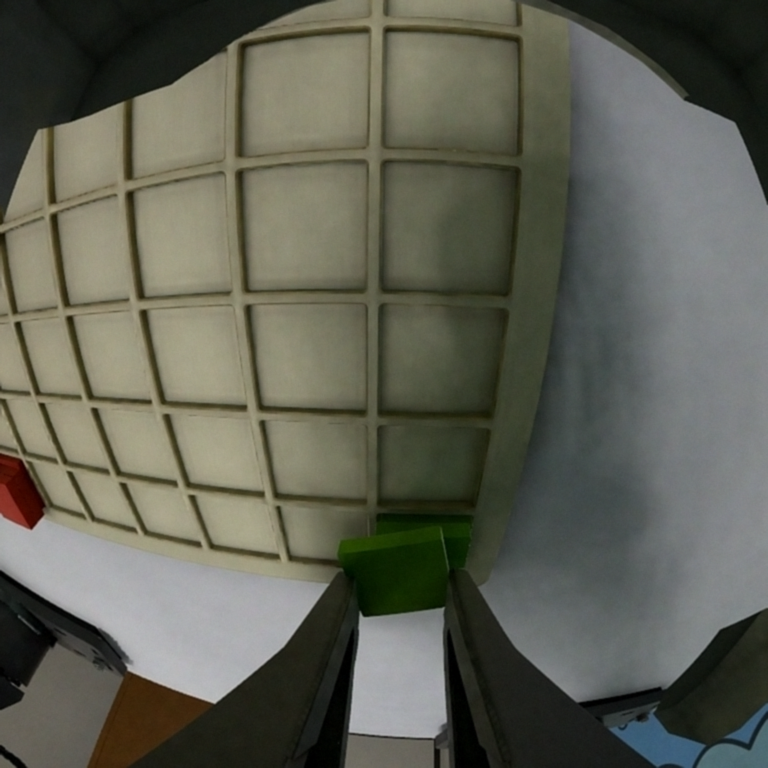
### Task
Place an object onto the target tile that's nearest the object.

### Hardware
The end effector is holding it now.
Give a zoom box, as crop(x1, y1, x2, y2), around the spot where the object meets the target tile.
crop(250, 430, 480, 660)
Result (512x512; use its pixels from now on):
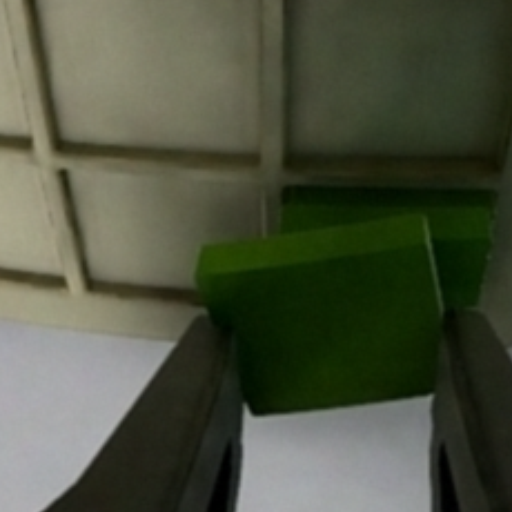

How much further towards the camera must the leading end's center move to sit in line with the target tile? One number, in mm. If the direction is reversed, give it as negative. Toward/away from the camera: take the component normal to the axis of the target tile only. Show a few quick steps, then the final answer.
Leading end at (332, 308), target tile at (379, 303)
Gap along the axis ≈ 5.3 mm
Pushed straight on, it lands at (333, 274)
Its miss has a component of 28.8 px towards the camera
Scale that way ≈ 4.86 px/mm
Offset = 28.8 / 4.86 = 5.9 mm
=> -5.9

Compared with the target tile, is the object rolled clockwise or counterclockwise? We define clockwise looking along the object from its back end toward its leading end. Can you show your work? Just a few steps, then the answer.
Across its leading end, its midline runs from (228, 321) to (439, 291)
Matched to the target tile, that would run from (224, 304) to (440, 308)
So it's rolled about 13° counterclockwise
=> Counterclockwise

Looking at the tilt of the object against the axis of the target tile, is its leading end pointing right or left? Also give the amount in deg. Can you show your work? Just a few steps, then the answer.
Leading end at (332, 308)
10 mm back along its center line: (331, 371)
If it were straight, that would be at (329, 379)
The difference has a component of 1.9 px right
At about 9.31 px/mm, that's 1.9 / 9.31 = 0.2 mm
Its back end leans asin(0.2 / 10) = 1° that way, so its leading end points left
=> 1° left

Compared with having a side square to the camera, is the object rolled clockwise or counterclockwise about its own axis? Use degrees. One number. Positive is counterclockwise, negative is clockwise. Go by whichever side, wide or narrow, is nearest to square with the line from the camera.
12

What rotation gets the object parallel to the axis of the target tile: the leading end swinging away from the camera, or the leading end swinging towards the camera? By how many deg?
9° towards

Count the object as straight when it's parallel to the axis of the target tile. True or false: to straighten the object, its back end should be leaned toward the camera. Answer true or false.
false
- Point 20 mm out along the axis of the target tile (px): (381, 440)
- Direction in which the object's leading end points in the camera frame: [0.04, -0.30, 0.95]
